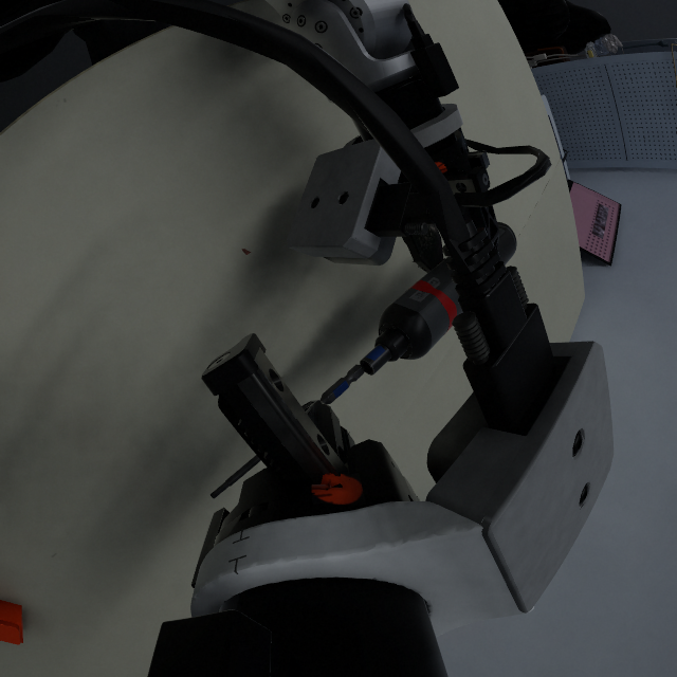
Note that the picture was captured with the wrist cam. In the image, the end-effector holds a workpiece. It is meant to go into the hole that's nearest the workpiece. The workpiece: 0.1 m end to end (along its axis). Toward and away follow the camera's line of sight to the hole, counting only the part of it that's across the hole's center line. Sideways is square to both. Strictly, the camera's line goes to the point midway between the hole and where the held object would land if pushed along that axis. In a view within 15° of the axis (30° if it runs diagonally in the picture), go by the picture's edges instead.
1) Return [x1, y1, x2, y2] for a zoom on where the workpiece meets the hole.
[280, 320, 390, 430]
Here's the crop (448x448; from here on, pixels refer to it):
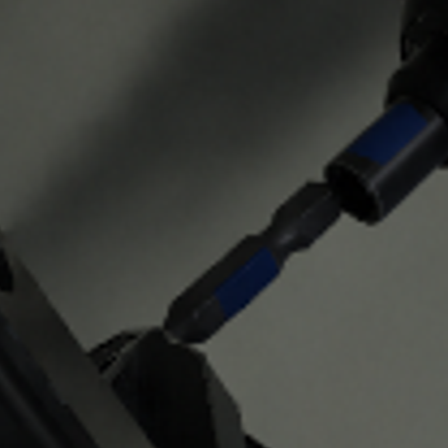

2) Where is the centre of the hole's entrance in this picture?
(352, 194)

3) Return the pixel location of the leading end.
(327, 197)

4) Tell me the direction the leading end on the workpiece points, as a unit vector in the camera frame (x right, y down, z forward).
[0.69, -0.56, 0.45]

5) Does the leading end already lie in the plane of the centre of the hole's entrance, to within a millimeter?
Yes

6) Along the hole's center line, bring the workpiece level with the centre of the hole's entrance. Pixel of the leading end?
(330, 194)

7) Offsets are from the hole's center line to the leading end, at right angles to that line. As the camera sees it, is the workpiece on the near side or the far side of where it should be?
the far side

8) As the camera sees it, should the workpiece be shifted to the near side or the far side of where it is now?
the near side

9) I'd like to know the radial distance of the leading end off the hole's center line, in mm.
4.9
